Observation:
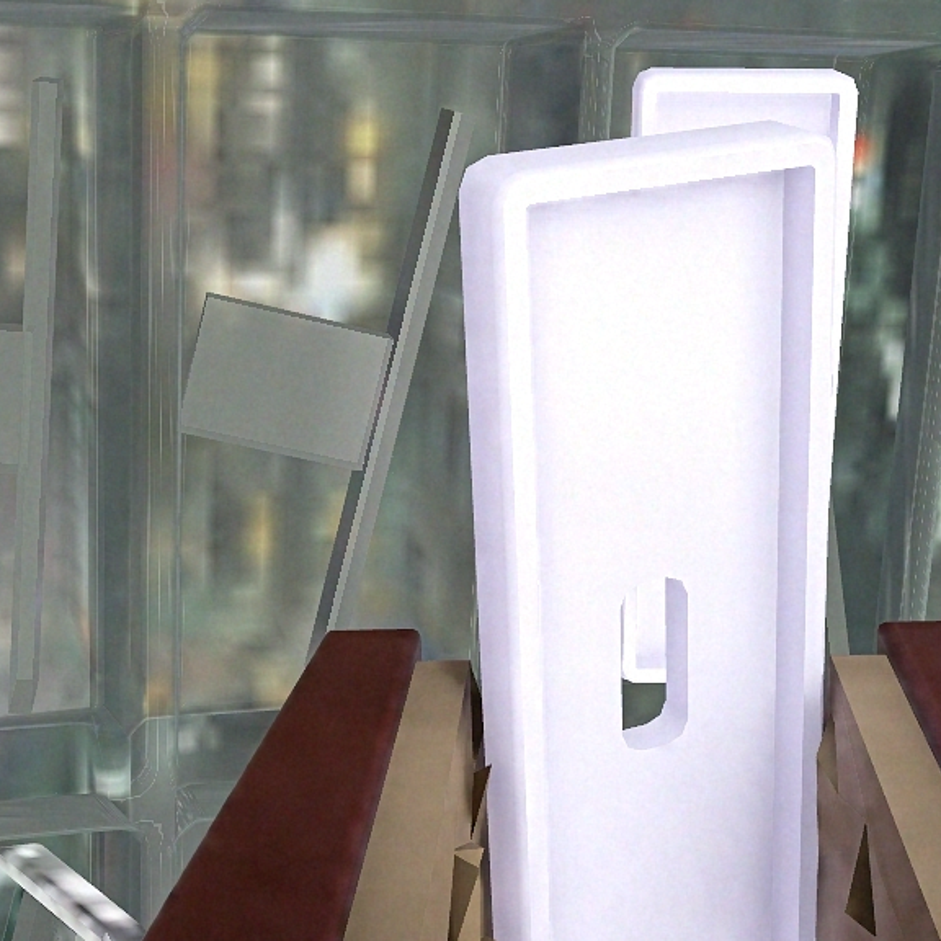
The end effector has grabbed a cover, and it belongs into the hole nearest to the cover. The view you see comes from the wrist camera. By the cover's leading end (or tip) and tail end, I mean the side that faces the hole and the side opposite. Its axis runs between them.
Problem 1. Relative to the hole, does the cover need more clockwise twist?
Yes.

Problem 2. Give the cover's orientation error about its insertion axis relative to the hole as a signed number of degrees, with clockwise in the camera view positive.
-7°

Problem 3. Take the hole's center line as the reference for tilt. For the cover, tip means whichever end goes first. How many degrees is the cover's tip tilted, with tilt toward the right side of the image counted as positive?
-5°

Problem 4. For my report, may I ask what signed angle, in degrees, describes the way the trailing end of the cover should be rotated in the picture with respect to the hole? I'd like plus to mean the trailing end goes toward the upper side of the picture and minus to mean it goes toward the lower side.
+4°

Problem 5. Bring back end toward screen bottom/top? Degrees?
Toward screen top, 4°
